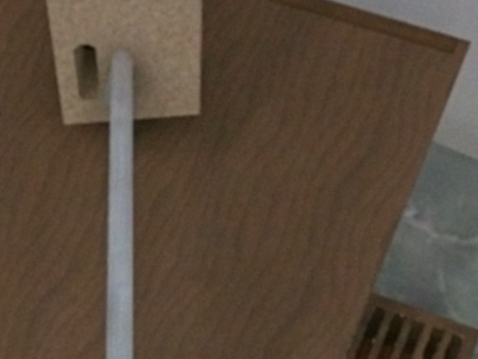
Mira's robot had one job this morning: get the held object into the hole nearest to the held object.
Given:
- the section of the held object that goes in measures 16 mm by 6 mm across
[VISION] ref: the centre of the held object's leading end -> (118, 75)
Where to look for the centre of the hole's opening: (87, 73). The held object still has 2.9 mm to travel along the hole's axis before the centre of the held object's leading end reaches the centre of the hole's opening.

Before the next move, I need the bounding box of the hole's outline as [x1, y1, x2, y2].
[73, 44, 99, 100]

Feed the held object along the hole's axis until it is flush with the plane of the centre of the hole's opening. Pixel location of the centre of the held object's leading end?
(118, 70)

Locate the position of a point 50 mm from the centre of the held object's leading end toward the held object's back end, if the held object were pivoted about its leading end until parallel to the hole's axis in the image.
(118, 175)

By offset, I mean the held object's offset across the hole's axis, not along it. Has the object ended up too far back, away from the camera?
No

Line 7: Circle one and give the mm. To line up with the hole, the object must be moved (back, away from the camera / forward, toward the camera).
Back, away from the camera, 1 mm

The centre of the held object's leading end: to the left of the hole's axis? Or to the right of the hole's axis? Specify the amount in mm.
Right, 10 mm

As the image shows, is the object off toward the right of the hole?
Yes

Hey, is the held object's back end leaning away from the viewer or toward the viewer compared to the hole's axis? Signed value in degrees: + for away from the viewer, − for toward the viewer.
6.4

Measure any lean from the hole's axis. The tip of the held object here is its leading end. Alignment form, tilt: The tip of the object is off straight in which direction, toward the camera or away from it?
The tip is off straight by 6.4° toward the camera.

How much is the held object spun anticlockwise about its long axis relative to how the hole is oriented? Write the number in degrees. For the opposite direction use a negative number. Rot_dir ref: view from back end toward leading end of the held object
-16.9

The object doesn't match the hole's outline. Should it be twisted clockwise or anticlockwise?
anticlockwise

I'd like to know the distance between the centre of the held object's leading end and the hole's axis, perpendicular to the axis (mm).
10 mm
